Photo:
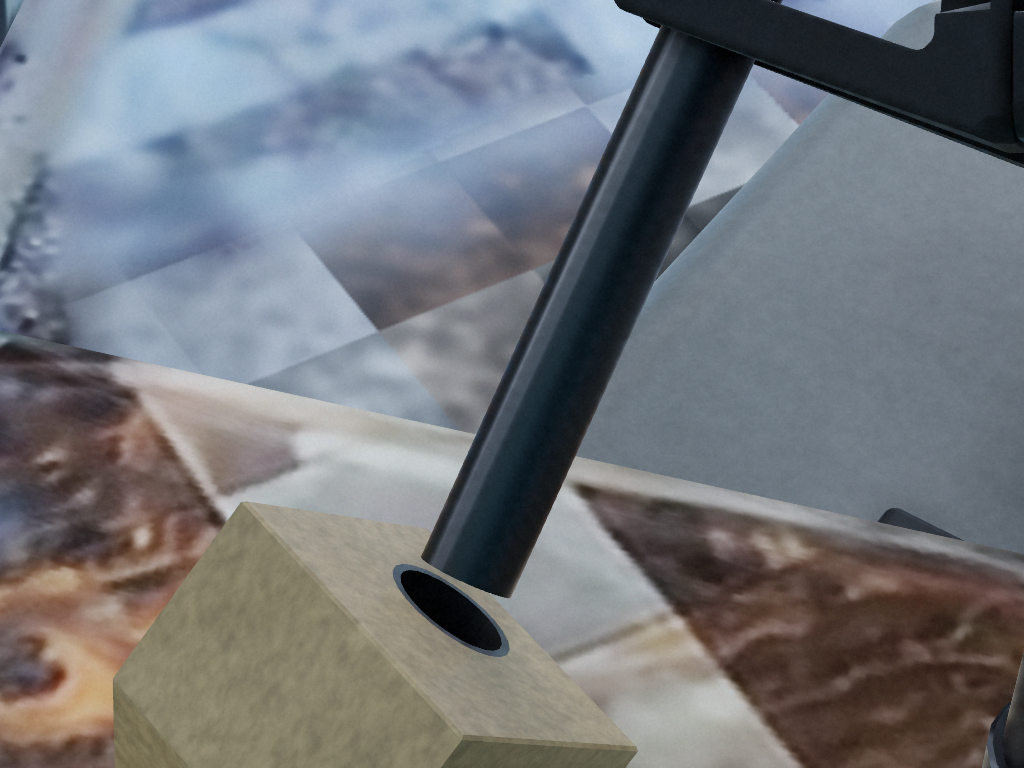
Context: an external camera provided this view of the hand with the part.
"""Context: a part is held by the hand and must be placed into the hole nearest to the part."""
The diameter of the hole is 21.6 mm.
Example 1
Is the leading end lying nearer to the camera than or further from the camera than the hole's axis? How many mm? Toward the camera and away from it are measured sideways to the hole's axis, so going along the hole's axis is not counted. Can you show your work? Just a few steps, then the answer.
Leading end at (466, 576), hole at (451, 610)
Gap along the axis ≈ 5.2 mm
Pushed straight in, it lands at (449, 599)
Its miss has a component of 7.4 px further from the camera
Scale that way ≈ 1.77 px/mm
Offset = 7.4 / 1.77 = 4.2 mm
=> further, 4.2 mm
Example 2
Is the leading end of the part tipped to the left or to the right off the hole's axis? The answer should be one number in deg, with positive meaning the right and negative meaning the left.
12
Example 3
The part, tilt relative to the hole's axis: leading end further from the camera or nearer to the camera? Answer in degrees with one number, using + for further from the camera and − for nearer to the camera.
-11
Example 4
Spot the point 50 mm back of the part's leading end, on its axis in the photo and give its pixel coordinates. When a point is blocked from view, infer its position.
(583, 319)
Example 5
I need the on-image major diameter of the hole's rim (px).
123 px
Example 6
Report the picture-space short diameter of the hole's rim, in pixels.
39 px
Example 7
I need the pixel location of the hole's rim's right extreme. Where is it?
(500, 647)
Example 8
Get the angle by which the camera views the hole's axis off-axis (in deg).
72°
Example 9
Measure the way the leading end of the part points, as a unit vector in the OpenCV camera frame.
[-0.41, 0.91, 0.07]
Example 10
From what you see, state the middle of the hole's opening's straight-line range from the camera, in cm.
66.2 cm
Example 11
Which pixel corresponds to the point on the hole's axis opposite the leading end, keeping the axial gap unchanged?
(468, 587)
